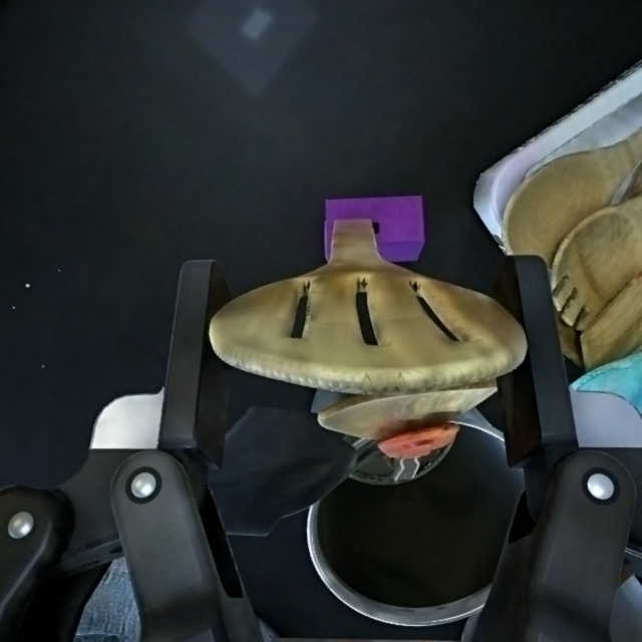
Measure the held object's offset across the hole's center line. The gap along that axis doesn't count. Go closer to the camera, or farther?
Closer.
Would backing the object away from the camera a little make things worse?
Yes
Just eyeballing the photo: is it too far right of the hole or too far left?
It's too far left.
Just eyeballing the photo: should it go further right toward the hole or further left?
It should go further right.
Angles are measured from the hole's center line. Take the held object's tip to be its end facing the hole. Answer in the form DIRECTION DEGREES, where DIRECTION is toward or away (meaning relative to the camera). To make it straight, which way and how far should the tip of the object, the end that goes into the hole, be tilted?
toward 23.7
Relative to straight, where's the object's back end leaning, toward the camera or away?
It's leaning toward the camera.
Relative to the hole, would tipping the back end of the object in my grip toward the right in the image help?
No
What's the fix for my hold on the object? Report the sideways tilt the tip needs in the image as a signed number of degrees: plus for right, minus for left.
1.7°
